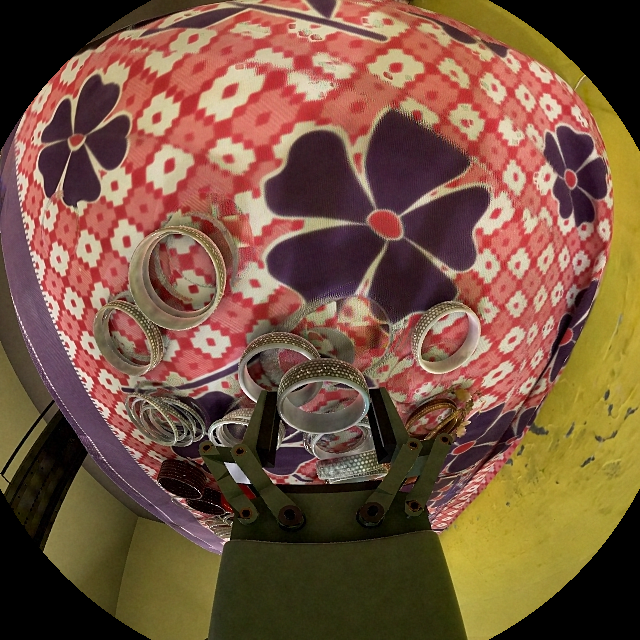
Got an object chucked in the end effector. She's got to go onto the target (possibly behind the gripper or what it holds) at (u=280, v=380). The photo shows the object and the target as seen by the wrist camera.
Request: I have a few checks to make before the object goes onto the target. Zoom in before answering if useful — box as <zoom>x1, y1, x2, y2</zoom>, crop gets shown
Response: <zoom>160, 240, 440, 520</zoom>
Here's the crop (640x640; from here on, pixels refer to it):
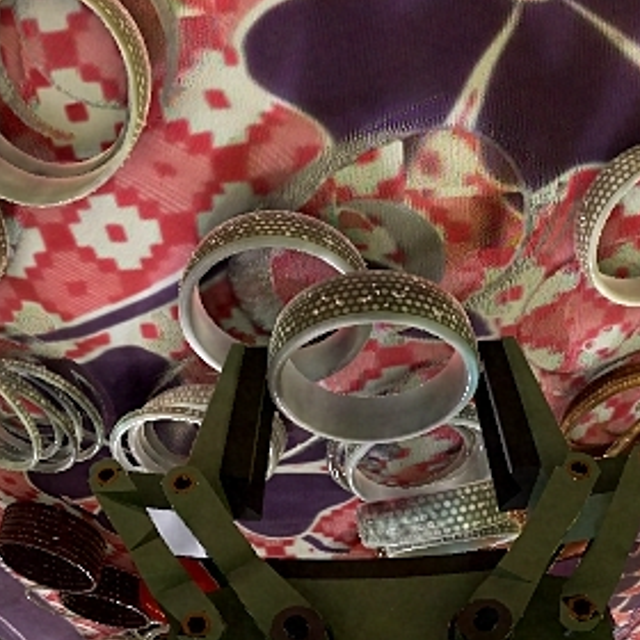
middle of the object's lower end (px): [371, 343]
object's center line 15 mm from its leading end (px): [373, 378]
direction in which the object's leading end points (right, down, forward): [-0.02, -0.52, 0.85]
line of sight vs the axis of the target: 40°
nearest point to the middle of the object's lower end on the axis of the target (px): [274, 332]
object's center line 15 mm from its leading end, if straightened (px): [376, 375]
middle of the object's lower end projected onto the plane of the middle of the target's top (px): [370, 332]

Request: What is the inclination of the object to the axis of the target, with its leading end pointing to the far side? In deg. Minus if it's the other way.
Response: -6

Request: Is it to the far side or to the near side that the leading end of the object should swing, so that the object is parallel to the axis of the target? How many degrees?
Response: far side, 6°

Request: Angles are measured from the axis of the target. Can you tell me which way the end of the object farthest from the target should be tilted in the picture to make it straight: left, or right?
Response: Right

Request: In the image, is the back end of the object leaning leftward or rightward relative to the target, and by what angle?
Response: Leftward, 3°

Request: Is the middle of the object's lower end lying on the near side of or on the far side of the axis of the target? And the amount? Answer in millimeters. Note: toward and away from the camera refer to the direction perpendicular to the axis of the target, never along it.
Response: far side, 5.9 mm
